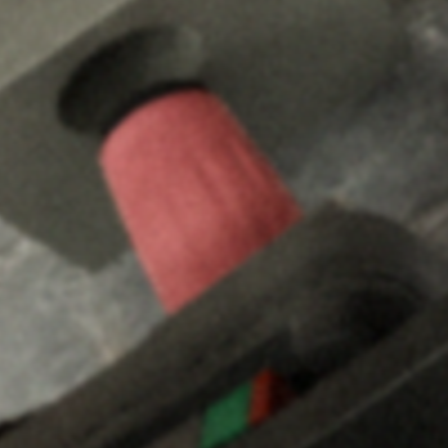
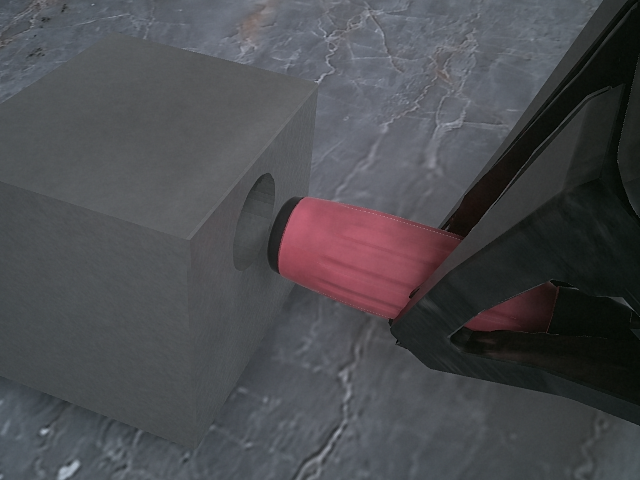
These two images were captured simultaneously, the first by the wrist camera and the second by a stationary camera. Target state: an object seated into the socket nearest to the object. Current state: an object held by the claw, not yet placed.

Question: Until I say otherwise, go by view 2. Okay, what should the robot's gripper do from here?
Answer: It's lined up and straight, so guide it straight in.
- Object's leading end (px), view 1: (149, 111)
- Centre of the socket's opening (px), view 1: (130, 80)
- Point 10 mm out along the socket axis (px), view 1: (161, 131)
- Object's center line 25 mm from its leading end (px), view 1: (226, 247)
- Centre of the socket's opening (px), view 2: (255, 222)
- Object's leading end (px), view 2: (277, 231)
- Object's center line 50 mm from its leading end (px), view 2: (487, 298)
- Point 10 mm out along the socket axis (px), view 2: (294, 234)
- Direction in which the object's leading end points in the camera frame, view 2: [-0.93, -0.29, 0.24]
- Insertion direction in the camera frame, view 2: [-0.94, -0.28, 0.21]
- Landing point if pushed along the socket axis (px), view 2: (254, 224)
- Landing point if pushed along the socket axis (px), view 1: (131, 82)
